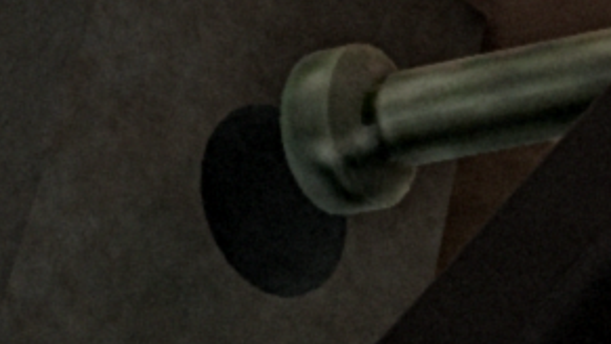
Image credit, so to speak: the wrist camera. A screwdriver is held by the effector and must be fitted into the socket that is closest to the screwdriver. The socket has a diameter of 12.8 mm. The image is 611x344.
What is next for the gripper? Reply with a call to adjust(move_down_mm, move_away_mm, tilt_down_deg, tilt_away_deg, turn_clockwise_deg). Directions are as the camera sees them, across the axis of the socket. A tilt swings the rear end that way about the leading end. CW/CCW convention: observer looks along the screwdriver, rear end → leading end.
adjust(3.0, 4.9, -7, -9, 0)
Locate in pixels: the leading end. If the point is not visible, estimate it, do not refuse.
(318, 135)
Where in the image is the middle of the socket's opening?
(275, 200)
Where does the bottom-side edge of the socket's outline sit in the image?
(308, 294)
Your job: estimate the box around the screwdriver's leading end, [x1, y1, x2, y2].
[270, 54, 365, 216]
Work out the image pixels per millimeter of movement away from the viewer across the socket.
10.9
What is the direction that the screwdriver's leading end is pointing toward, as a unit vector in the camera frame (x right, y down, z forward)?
[-0.88, 0.18, 0.43]
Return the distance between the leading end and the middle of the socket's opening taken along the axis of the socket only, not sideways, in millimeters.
10 mm
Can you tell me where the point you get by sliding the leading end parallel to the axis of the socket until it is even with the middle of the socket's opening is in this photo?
(209, 173)
